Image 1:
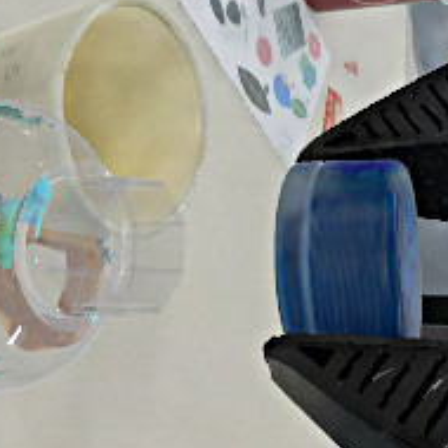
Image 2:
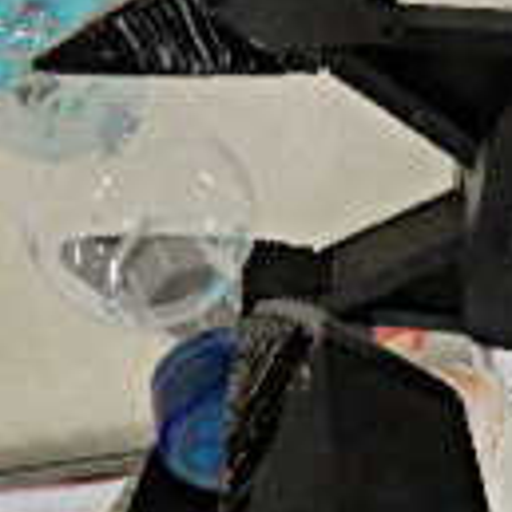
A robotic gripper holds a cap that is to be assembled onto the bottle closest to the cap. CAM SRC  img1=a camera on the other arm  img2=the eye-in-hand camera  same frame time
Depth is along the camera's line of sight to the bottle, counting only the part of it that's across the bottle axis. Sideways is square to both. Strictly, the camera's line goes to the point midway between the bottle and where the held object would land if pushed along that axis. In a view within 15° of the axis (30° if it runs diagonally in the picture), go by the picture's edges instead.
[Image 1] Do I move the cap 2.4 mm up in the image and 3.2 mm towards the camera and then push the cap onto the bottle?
Not yet. Tilt the cap's back end 13 degrees towards the camera, pivoting on its leading end. Then make that move, and guide it straight on.
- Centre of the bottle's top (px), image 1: [145, 246]
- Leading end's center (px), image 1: [301, 262]
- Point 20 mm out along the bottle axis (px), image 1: [241, 246]
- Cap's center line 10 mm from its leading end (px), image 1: [366, 261]
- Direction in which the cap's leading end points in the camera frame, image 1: [-0.92, 0.06, 0.38]
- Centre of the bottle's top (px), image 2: [193, 307]
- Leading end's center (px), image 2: [226, 383]
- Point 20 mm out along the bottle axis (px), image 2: [224, 360]
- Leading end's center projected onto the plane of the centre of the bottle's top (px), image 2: [179, 302]
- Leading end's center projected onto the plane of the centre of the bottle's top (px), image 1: [156, 259]

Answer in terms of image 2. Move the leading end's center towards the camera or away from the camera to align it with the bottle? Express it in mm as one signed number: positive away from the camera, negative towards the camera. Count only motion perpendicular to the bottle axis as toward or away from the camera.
+3.3

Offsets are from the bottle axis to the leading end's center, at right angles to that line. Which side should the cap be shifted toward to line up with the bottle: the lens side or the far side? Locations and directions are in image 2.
the far side
